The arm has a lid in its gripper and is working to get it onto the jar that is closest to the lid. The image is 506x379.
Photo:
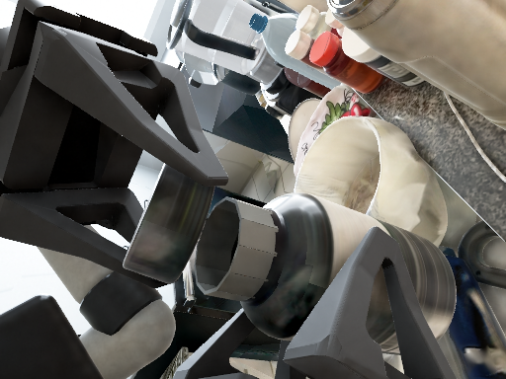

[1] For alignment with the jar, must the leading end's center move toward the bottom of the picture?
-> yes

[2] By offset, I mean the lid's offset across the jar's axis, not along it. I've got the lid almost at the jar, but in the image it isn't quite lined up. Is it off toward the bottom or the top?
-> top

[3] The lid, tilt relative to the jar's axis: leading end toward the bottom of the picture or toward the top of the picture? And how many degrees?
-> down, 6°

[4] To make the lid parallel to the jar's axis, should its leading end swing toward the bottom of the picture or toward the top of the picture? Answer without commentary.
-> up

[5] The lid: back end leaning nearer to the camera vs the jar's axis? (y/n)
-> no
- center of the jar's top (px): (215, 244)
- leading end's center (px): (193, 229)
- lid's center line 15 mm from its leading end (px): (157, 215)
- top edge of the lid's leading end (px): (213, 175)
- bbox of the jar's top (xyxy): [194, 196, 240, 294]
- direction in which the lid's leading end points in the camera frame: [0.89, 0.38, 0.24]
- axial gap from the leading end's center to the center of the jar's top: 10.6 mm
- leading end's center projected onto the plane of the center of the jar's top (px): (216, 235)
